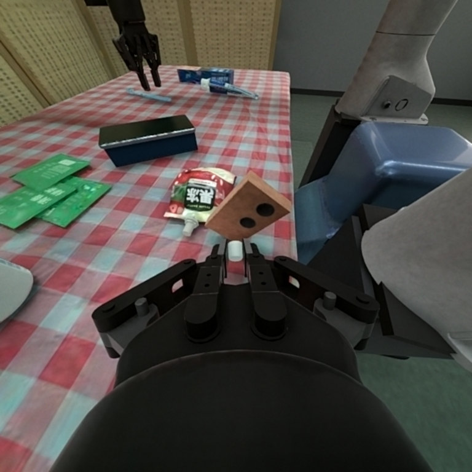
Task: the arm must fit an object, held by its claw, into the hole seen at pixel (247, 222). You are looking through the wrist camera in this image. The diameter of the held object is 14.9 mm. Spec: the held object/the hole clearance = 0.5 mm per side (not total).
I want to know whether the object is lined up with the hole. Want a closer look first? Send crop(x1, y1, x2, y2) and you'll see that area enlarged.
crop(190, 190, 290, 290)
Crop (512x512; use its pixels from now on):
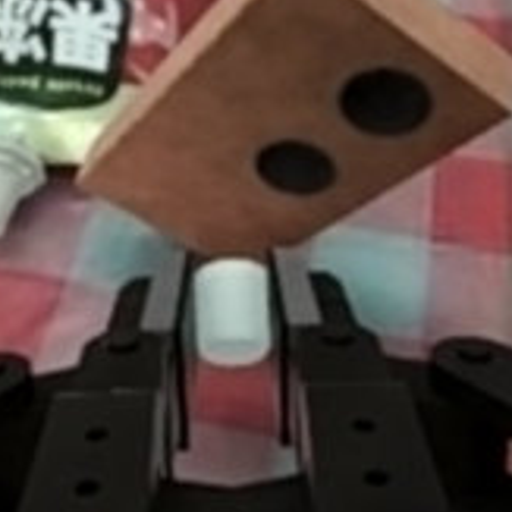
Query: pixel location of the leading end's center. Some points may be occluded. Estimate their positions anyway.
(232, 277)
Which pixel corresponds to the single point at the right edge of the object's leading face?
(269, 278)
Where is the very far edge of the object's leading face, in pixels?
(228, 294)
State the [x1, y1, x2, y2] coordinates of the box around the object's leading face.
[194, 259, 269, 294]
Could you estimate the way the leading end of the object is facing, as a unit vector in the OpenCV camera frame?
[-0.02, -0.86, 0.52]
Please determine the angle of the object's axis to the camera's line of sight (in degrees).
62
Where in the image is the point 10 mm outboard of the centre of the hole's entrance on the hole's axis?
(286, 207)
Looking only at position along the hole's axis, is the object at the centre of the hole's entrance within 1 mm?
No
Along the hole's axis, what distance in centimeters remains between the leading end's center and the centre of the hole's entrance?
2.20 cm
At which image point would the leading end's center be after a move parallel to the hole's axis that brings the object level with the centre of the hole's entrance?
(253, 191)
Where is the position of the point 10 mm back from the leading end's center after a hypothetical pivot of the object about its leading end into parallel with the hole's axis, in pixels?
(221, 321)
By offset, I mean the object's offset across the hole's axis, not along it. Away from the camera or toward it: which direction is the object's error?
Away from the camera.
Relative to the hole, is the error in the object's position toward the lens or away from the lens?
Away from the lens
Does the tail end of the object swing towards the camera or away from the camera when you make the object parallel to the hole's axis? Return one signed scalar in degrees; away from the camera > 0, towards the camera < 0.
-2
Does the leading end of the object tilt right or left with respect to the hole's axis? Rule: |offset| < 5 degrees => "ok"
Left
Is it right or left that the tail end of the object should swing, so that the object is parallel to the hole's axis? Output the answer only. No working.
Left
